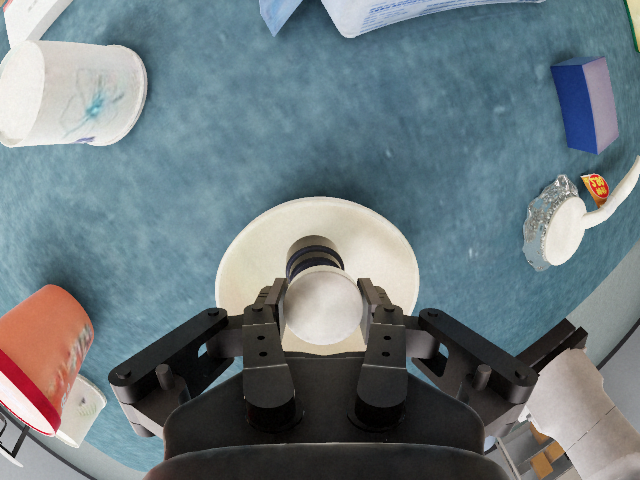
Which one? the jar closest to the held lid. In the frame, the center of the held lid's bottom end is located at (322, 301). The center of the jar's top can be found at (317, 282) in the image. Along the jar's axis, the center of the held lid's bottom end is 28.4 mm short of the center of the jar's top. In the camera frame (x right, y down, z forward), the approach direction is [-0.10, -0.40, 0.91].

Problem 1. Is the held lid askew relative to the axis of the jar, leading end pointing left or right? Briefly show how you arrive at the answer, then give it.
Leading end at (322, 301)
10 mm back along its center line: (323, 308)
If it were straight, that would be at (325, 312)
The difference has a component of 1.2 px left
At about 2.0 px/mm, that's 1.2 / 2.0 = 0.6 mm
Its rear end leans asin(0.6 / 10) = 3° that way, so its leading end points right
Answer: right
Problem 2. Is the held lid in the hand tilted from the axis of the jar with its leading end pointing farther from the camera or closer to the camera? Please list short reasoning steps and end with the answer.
If it were straight, the held lid would be seen about 37° from end-on
It's seen about 21° from end-on
Its rear end leans 37 - 21 = 16° closer to the camera, so its leading end points farther from the camera
Answer: farther
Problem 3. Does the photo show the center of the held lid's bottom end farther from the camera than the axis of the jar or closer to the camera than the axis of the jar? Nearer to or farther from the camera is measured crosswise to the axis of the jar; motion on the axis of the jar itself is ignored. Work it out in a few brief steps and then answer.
Leading end at (322, 301), jar at (317, 282)
Gap along the axis ≈ 28.4 mm
Pushed straight on, it lands at (317, 274)
Its miss has a component of 7.8 px closer to the camera
Scale that way ≈ 1.36 px/mm
Offset = 7.8 / 1.36 = 5.7 mm
Answer: closer
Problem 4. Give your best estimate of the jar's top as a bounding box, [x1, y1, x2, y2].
[289, 259, 343, 304]
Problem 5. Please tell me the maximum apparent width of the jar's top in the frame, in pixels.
54
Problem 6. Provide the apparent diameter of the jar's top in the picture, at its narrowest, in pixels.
45
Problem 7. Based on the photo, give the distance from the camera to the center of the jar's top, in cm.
17.6 cm
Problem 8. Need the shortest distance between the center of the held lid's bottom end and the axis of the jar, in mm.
6.0
